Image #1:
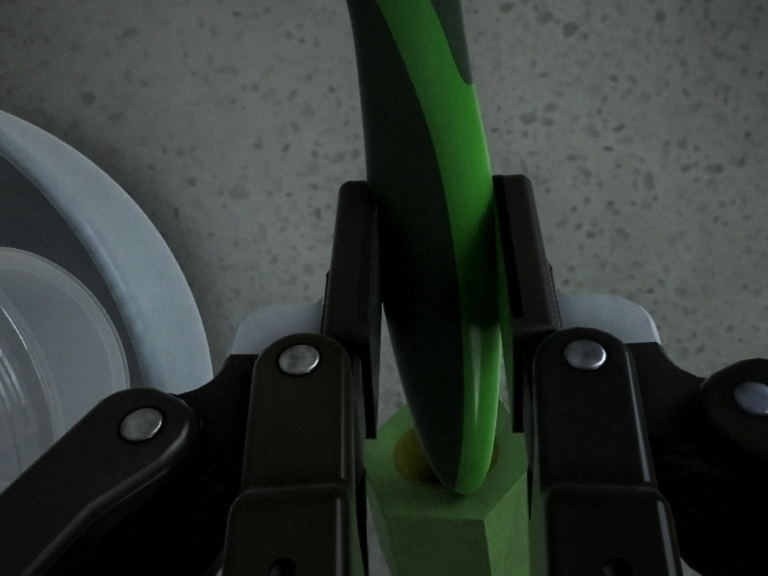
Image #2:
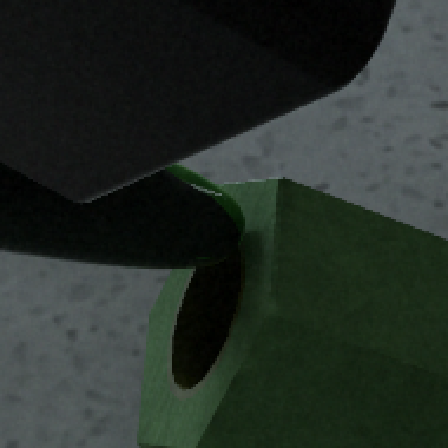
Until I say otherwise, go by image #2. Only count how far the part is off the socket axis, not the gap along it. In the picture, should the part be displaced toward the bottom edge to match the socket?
Yes

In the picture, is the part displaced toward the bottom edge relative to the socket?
No

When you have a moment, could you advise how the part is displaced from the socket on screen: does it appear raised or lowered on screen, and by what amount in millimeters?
Raised, 10 mm

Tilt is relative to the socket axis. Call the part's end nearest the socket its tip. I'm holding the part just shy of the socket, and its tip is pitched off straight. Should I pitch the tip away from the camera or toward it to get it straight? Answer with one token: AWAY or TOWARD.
AWAY

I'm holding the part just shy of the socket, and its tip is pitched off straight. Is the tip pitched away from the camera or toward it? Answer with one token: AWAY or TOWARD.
TOWARD

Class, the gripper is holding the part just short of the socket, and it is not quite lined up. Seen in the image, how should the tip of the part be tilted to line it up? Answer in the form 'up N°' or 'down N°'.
down 5°

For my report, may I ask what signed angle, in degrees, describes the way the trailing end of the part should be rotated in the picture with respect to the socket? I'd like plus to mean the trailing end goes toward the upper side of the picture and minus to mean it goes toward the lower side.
+5°

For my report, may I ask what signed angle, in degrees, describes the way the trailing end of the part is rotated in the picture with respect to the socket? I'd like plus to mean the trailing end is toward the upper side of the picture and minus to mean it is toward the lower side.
-5°

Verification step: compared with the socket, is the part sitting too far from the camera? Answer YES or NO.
NO
